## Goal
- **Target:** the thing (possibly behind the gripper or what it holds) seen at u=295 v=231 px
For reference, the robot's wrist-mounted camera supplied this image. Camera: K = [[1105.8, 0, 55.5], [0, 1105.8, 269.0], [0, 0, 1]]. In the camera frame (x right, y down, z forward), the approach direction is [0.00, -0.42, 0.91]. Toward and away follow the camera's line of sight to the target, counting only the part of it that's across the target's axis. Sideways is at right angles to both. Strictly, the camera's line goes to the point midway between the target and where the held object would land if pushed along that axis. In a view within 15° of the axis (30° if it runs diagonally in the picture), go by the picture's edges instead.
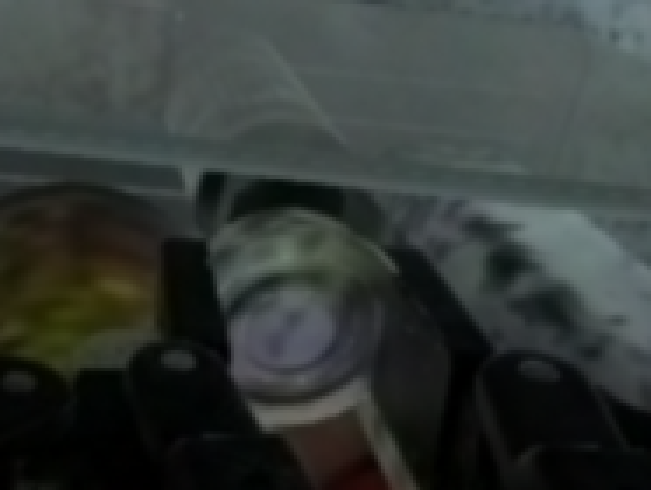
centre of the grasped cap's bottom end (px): (277, 285)
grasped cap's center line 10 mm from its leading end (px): (287, 322)
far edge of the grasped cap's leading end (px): (310, 351)
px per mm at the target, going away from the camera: 5.6
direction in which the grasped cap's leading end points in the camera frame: [0.02, -0.54, 0.84]
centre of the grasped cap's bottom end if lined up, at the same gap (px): (304, 247)
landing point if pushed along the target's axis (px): (270, 268)
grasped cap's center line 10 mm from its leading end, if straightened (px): (290, 315)

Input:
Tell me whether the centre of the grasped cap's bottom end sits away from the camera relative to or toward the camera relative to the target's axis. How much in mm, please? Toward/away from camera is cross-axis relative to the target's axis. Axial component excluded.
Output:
4.2 mm away

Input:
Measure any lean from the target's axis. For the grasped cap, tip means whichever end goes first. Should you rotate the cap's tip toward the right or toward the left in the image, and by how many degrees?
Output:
Toward the left, 5°

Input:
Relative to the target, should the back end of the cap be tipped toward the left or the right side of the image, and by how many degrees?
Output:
Toward the right side, 5 degrees

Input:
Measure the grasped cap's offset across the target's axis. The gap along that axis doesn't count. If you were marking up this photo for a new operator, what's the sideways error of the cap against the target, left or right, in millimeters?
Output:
Left, 6.1 mm

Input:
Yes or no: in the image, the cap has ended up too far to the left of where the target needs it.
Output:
Yes
